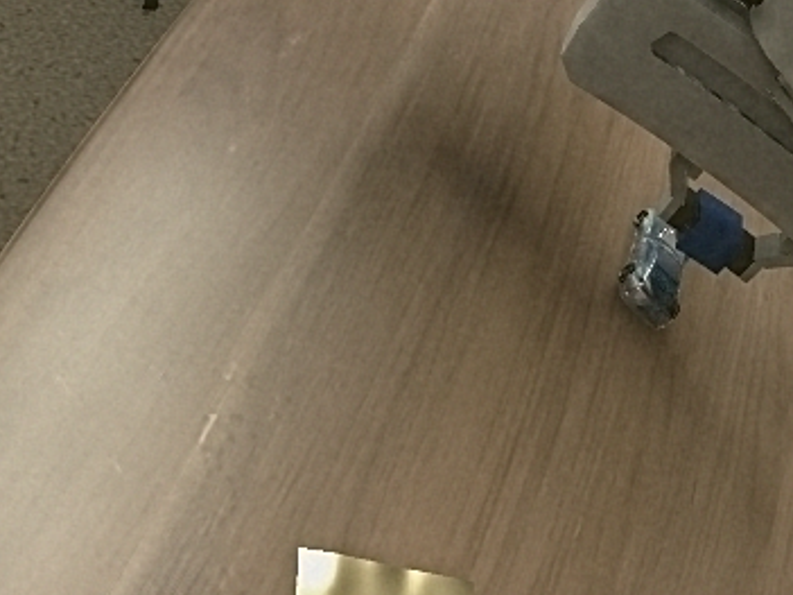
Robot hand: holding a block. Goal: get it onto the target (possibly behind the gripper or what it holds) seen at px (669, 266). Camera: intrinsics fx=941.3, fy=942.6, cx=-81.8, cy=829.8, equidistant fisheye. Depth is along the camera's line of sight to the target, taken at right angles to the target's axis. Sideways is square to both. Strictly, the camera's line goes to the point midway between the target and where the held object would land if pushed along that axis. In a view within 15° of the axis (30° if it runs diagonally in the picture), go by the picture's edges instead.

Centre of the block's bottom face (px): (696, 245)
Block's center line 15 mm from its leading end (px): (712, 228)
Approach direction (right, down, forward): [0.02, -0.06, 1.00]
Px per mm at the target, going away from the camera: 1.0
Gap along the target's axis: 26 mm
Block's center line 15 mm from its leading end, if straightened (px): (715, 232)
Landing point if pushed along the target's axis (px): (665, 266)
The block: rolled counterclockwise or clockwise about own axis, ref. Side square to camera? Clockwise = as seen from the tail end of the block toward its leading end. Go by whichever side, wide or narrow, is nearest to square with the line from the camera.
Counterclockwise
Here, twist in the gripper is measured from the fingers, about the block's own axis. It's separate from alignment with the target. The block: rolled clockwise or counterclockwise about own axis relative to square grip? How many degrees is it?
7 degrees counterclockwise
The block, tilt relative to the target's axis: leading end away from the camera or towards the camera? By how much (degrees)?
3 degrees away
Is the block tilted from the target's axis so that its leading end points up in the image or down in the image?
Down
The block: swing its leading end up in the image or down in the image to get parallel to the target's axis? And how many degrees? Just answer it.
9 degrees up
